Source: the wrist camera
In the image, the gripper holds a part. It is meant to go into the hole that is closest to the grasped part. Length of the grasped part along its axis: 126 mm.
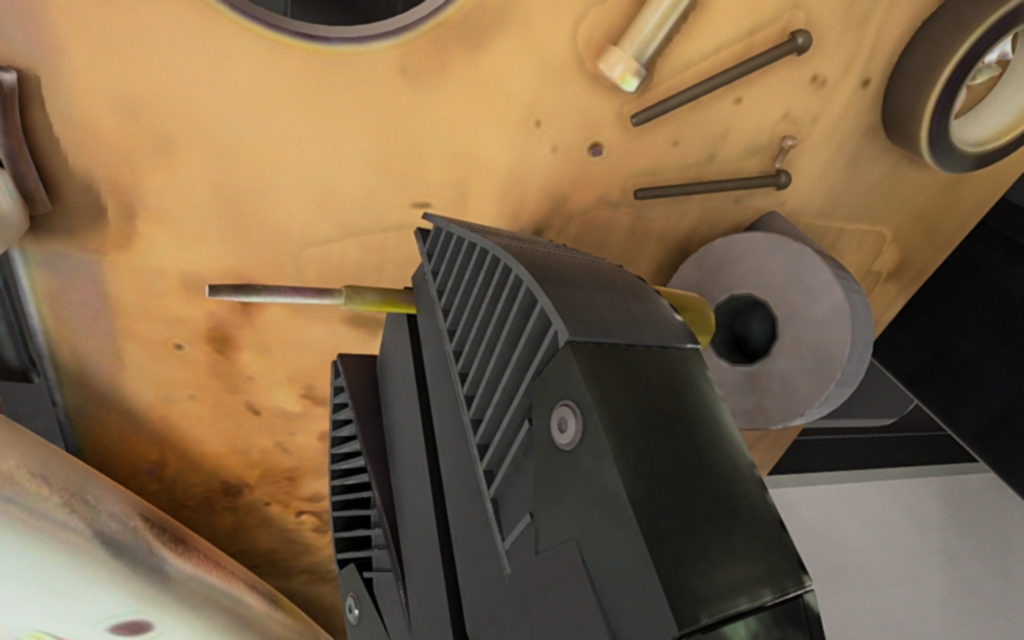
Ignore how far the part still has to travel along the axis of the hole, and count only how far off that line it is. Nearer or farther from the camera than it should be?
farther
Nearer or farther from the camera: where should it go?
nearer
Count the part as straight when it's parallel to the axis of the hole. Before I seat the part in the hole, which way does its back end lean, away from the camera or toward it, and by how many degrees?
Away from the camera, by 7 degrees.
